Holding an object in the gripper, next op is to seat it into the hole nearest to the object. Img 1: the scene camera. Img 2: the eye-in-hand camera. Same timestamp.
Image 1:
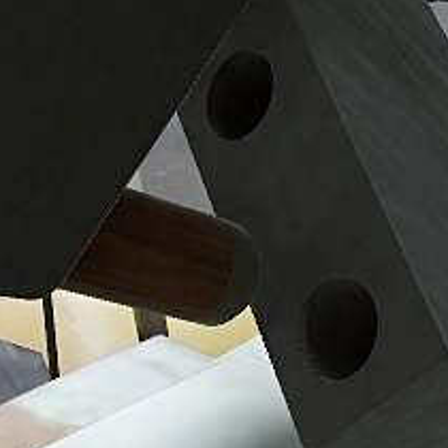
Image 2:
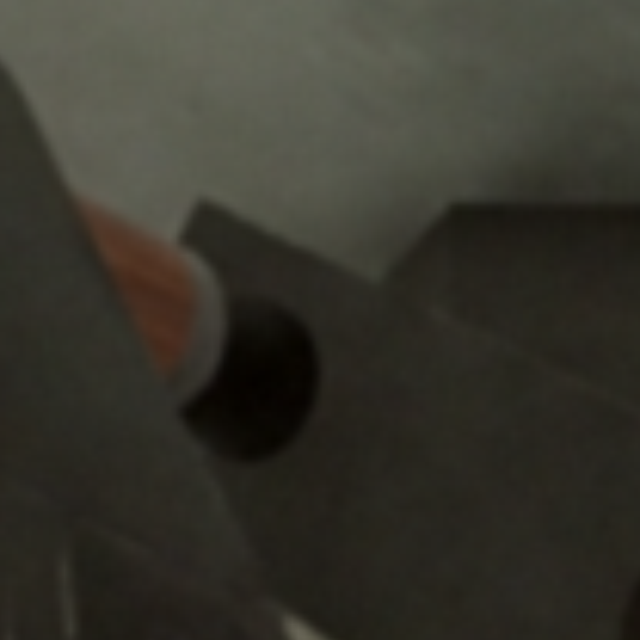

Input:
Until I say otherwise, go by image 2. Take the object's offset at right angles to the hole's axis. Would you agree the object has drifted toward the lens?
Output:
Yes
